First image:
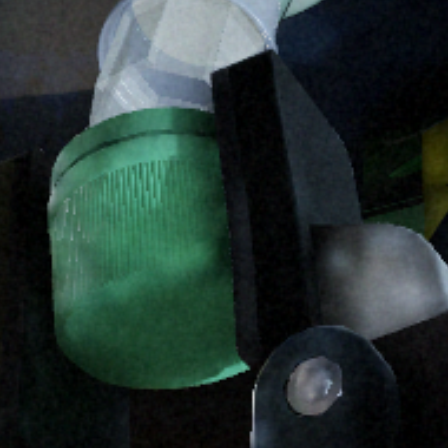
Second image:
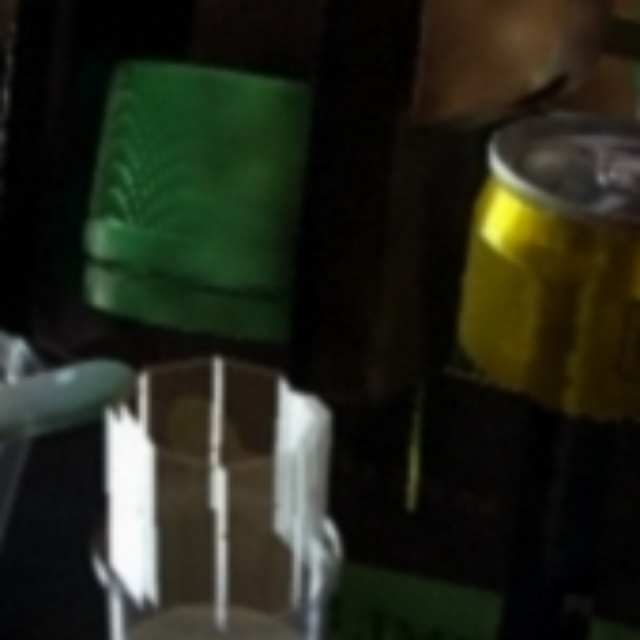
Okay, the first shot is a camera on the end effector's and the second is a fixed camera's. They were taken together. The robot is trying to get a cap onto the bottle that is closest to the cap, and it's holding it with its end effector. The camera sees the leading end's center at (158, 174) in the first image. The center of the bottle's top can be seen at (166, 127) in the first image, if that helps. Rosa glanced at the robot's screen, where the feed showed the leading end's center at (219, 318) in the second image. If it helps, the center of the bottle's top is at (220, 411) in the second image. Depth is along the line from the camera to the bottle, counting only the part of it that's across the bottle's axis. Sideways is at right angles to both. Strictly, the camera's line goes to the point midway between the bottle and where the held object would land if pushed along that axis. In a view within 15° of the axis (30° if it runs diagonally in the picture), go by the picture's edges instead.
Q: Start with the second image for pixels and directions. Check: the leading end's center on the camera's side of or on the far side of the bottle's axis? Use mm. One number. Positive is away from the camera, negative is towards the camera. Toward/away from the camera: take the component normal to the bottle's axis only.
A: 0.5

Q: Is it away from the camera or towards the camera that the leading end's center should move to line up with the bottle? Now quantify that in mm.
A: 0.5 mm towards

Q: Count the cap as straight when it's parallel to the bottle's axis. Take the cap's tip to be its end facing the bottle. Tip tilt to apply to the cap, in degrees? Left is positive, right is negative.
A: -4°

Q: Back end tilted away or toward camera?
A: away

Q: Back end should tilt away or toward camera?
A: toward
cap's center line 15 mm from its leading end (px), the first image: (170, 286)
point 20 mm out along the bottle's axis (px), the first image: (134, 236)
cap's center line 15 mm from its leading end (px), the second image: (240, 149)
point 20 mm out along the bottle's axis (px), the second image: (230, 207)
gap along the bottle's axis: 9.1 mm
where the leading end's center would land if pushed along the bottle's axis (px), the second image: (215, 408)
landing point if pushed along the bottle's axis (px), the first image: (171, 127)
